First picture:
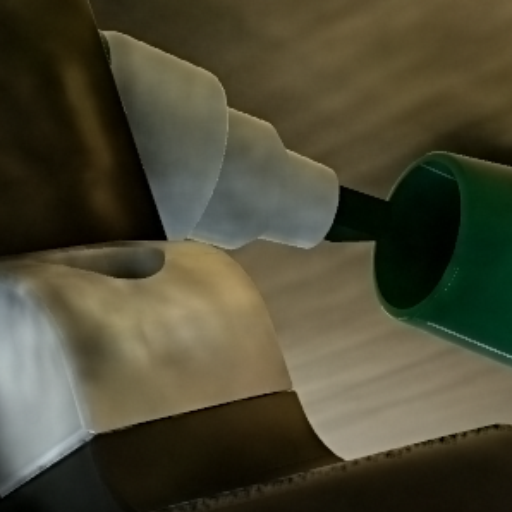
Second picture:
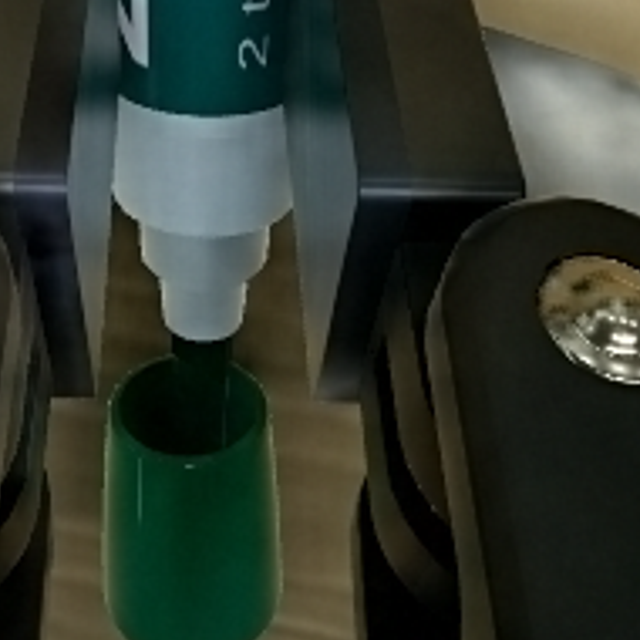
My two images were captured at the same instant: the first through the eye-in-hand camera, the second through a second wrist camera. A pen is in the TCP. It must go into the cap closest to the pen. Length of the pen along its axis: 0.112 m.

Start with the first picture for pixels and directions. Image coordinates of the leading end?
x=381, y=224
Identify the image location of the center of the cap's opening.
x=416, y=234
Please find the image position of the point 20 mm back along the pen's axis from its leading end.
x=179, y=158
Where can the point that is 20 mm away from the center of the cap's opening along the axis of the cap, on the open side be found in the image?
x=219, y=169
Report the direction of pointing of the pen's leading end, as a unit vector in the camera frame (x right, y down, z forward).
[0.89, 0.33, 0.32]
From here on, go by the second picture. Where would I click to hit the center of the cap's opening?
x=188, y=403
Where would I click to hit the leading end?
x=212, y=370
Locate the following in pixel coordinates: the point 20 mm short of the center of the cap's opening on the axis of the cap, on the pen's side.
x=184, y=223
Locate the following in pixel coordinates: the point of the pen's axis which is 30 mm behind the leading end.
x=218, y=75
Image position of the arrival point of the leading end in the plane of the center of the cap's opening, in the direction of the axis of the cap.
x=213, y=416
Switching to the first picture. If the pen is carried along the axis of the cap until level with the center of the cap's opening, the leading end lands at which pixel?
x=432, y=241
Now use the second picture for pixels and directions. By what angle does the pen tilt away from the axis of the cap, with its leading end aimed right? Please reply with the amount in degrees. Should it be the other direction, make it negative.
-1
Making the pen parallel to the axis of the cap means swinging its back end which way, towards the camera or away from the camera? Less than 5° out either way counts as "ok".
ok
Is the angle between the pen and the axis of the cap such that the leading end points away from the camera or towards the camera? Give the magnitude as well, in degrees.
Away, 1°
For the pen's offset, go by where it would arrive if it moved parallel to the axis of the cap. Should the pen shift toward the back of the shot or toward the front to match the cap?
Toward the back
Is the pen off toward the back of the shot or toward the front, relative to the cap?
Toward the front
